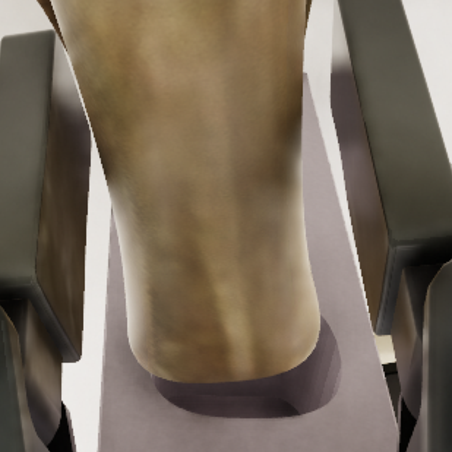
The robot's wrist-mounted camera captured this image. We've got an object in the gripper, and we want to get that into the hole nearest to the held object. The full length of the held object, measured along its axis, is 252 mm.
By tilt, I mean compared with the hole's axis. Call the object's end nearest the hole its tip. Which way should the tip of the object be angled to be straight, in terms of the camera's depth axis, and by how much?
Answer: Toward the camera, 11°

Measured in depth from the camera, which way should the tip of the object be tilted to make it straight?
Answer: Toward the camera

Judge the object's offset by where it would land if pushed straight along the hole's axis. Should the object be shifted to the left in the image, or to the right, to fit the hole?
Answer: It should be shifted to the right.

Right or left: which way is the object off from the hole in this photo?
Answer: It's off to the left.

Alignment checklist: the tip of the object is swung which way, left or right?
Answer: right

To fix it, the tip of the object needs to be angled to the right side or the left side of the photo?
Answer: It needs to be angled to the left side.
